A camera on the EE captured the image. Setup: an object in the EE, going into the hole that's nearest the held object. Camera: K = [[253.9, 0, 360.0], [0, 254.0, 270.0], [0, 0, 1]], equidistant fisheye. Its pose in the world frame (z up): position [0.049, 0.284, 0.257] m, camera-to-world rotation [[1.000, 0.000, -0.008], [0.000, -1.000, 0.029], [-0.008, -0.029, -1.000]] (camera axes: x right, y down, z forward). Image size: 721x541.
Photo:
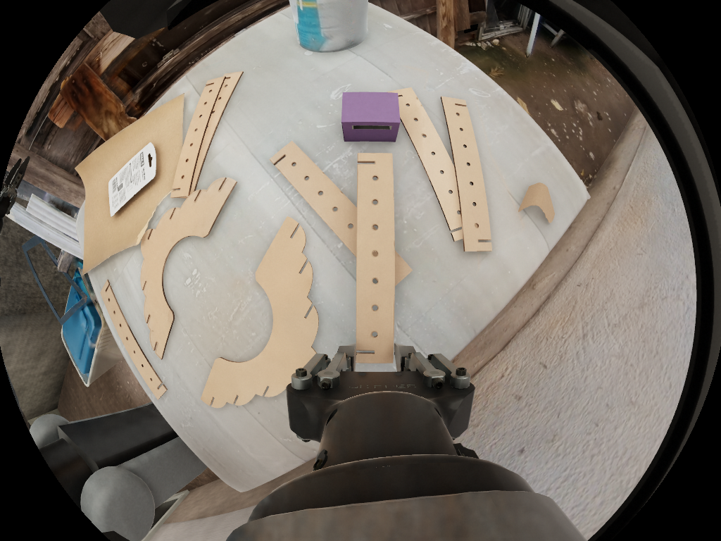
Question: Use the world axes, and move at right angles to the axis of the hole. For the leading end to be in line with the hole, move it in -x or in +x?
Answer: -x
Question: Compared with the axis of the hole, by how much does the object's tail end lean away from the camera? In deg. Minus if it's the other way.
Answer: -1
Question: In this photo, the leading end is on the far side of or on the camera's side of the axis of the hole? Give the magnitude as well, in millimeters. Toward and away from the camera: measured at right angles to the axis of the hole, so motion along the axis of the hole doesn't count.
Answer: 0 mm
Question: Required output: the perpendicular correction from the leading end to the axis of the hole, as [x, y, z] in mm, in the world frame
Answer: [-2.4, 0.0, -0.5]
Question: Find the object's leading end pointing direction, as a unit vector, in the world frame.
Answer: [0.01, 1.00, -0.01]
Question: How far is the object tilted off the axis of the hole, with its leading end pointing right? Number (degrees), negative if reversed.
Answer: 0
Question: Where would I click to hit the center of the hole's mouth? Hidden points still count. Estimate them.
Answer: (371, 127)
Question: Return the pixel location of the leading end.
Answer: (374, 153)
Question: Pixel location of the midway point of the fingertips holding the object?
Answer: (374, 346)
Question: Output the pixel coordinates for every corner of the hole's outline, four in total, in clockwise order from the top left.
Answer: (353, 125), (390, 126), (389, 129), (353, 129)
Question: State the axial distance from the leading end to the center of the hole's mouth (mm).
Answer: 32
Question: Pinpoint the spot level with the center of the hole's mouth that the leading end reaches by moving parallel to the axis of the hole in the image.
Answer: (374, 127)
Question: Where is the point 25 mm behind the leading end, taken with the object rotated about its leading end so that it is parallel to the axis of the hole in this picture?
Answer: (375, 176)
